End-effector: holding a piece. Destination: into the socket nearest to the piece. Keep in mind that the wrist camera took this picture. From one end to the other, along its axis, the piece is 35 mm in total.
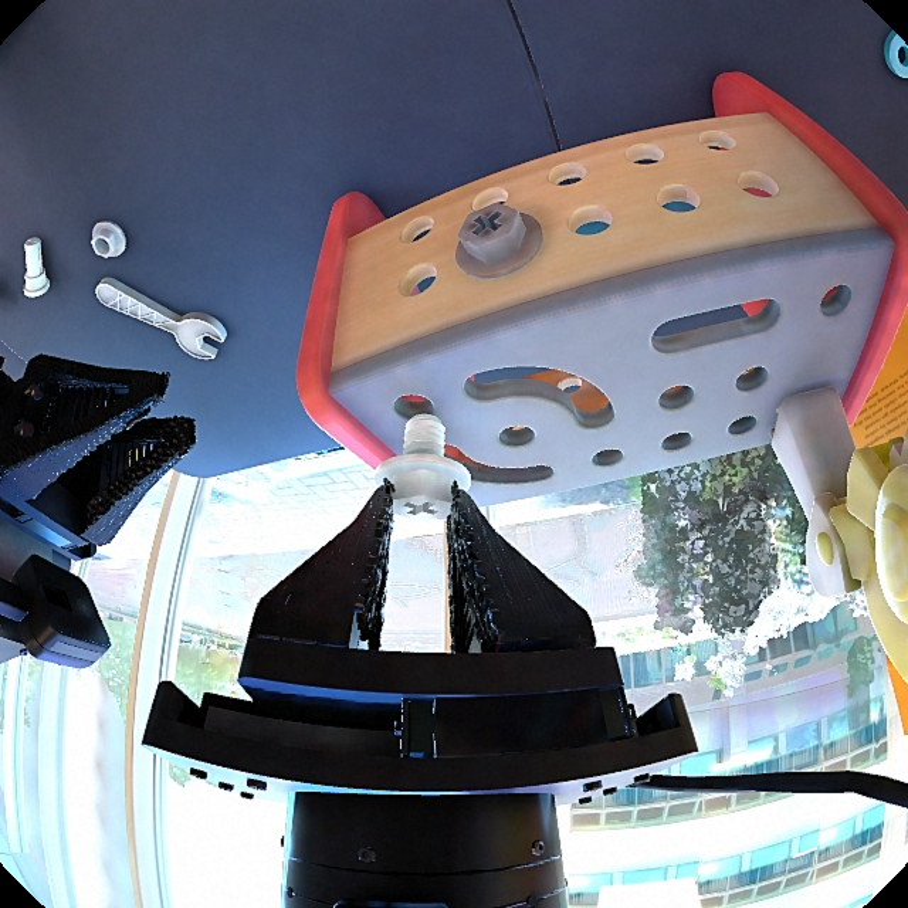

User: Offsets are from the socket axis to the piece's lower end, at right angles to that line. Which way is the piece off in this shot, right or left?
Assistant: It's off to the right.
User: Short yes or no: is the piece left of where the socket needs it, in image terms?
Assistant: No
